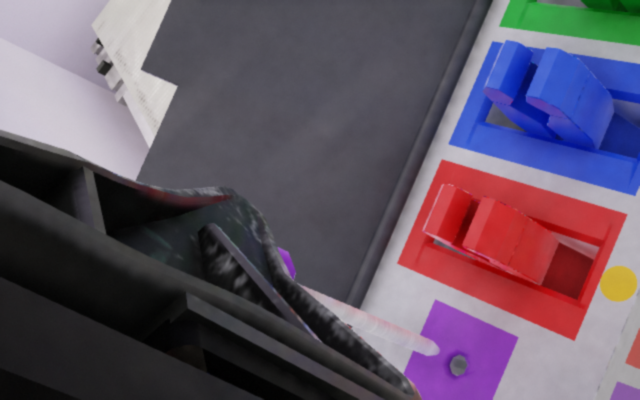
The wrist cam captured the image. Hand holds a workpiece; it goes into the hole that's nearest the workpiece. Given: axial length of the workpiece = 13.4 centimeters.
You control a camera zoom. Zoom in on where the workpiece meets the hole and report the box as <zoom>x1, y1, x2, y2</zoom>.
<zoom>370, 230, 540, 400</zoom>
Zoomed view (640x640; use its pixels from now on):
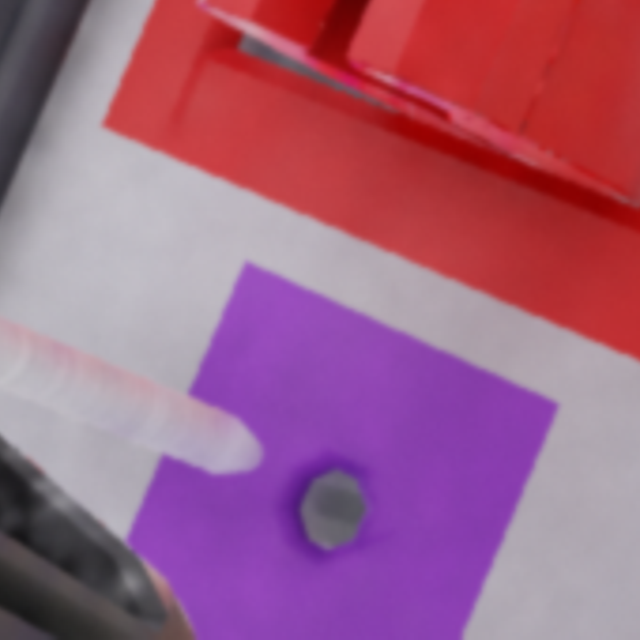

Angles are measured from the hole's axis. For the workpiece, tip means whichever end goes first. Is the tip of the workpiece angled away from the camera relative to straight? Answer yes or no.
no

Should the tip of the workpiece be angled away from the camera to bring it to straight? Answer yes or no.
yes

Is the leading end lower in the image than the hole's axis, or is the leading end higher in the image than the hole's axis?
Higher

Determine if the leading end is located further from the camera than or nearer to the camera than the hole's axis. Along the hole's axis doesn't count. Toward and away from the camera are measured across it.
Nearer

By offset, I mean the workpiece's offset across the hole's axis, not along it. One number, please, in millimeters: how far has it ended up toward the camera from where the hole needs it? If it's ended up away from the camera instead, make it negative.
+2.1 mm

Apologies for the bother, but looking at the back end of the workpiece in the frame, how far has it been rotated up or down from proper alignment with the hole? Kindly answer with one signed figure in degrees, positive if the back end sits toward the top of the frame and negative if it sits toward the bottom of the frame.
+3.7°

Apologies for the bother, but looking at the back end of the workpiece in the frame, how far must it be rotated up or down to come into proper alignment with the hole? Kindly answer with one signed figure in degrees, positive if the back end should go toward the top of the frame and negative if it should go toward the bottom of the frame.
-3.7°

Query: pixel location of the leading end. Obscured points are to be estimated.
(251, 455)

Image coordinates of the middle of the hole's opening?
(320, 506)

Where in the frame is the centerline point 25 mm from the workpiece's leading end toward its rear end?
(58, 376)

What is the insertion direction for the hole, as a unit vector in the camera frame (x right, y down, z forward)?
[0.61, 0.30, 0.73]

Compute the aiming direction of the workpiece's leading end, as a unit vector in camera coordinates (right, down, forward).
[0.70, 0.37, 0.61]

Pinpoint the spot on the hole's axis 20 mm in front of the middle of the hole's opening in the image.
(204, 473)

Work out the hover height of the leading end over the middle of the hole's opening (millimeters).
17.0 mm

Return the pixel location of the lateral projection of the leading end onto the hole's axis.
(222, 478)

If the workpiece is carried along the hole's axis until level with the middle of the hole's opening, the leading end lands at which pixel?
(347, 484)

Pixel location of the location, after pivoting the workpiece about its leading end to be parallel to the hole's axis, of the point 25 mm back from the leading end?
(88, 406)
